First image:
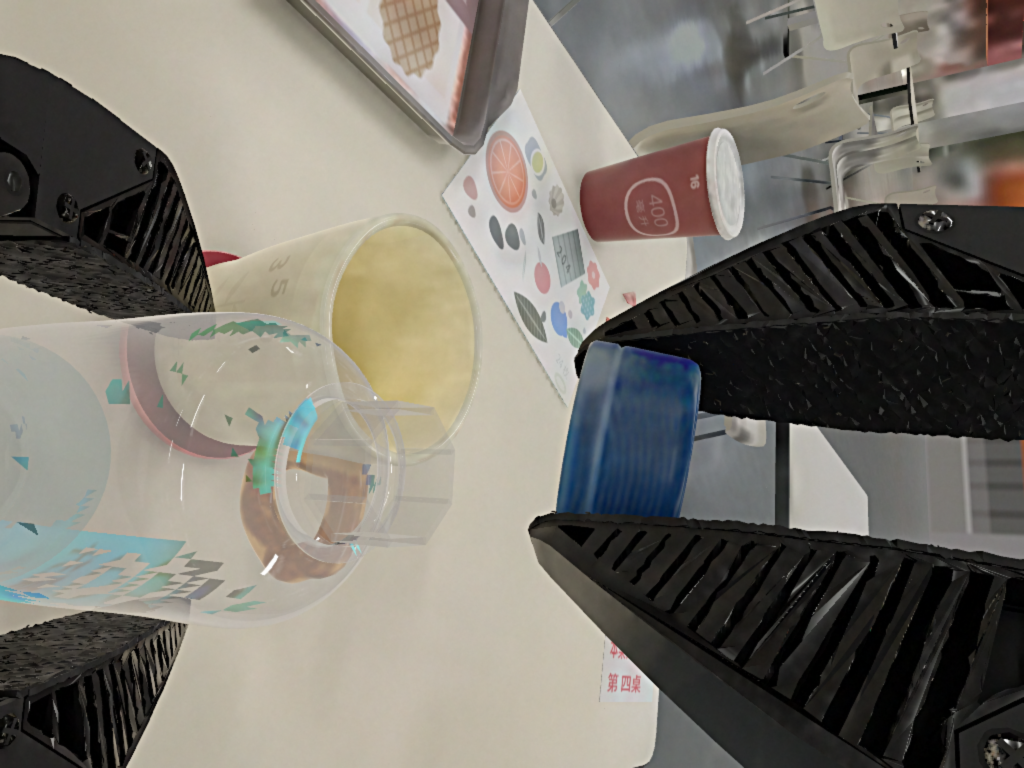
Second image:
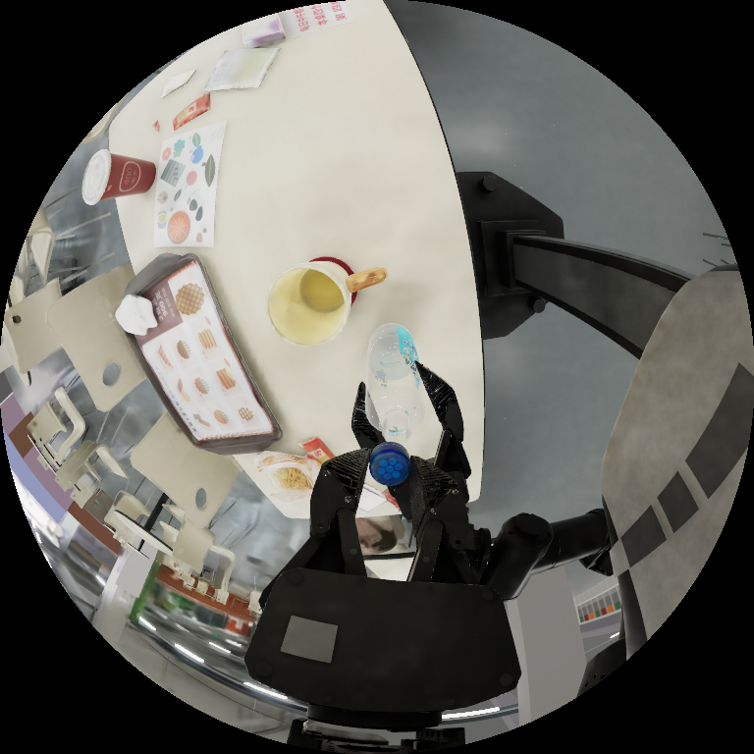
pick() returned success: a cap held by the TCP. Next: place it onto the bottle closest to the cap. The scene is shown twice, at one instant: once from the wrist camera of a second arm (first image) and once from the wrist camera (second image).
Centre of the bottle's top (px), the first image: (412, 474)

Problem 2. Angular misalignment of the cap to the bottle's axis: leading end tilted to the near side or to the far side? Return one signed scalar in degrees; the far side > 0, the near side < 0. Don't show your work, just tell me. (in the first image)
-23

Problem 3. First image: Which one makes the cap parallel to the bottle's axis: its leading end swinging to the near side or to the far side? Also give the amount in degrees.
23 degrees to the far side
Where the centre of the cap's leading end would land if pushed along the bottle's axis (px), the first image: (424, 439)
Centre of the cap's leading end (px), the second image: (389, 459)
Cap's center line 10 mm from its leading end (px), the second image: (389, 465)

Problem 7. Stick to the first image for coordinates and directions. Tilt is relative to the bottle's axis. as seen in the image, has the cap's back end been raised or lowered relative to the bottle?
it's been lowered.

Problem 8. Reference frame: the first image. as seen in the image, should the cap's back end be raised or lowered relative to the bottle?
it should be raised.
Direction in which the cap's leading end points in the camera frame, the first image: [-0.97, -0.17, 0.17]

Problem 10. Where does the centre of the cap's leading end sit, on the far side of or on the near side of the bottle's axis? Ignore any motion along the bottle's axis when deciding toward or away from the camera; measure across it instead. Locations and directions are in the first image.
Far side

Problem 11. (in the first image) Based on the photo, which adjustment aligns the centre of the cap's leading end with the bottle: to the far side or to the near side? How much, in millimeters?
3.1 mm to the near side
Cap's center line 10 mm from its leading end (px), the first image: (639, 452)
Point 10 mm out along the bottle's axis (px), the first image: (460, 475)
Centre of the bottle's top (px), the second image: (397, 434)
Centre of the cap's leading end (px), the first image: (574, 439)
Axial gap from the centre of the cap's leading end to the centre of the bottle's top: 29.2 mm
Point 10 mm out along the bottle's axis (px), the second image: (397, 442)
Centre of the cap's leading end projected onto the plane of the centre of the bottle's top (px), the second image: (389, 434)

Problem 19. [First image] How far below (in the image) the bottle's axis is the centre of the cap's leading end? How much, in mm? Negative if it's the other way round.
-6.0
